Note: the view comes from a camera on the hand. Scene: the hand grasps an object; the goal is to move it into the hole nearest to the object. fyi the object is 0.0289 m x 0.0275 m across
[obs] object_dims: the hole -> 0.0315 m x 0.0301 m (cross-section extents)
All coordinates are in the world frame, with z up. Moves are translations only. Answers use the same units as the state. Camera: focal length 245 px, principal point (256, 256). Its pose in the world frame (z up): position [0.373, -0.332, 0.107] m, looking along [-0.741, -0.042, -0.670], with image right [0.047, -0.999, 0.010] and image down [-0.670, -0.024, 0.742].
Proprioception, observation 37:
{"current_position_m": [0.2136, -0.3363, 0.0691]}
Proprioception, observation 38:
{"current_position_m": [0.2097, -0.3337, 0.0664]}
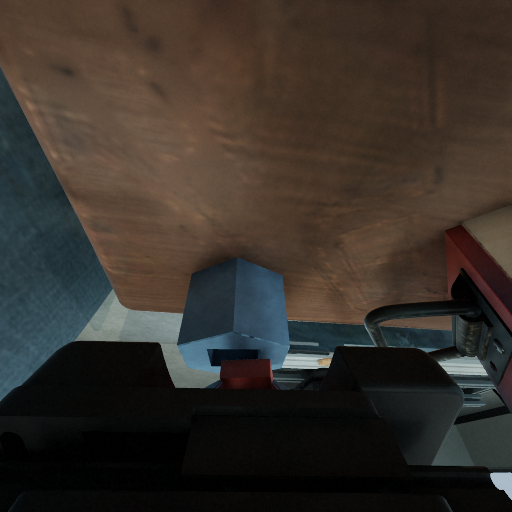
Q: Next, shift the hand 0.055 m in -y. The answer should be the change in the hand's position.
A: [0.0000, -0.0550, 0.0000]
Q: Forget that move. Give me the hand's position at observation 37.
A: [0.2136, -0.3363, 0.0691]
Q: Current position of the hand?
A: [0.2097, -0.3337, 0.0664]
